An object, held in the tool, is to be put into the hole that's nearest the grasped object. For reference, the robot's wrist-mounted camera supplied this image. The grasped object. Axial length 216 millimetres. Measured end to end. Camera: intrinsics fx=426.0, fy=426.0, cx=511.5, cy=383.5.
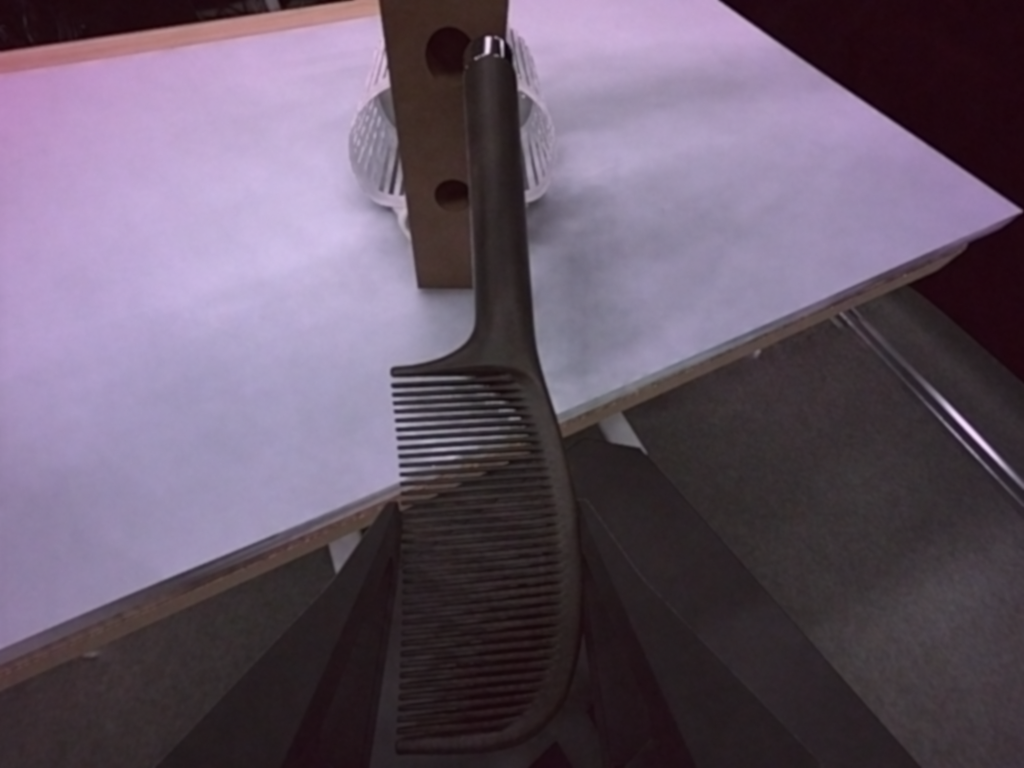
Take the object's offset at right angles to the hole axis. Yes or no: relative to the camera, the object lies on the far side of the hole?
No

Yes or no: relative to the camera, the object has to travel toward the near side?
No

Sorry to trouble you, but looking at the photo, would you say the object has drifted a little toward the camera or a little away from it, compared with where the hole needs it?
toward

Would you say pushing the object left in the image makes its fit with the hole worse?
No

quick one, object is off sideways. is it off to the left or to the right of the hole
to the right

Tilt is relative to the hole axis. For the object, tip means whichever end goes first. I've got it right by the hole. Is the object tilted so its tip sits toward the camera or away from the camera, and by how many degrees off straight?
Tip toward the camera, 16°
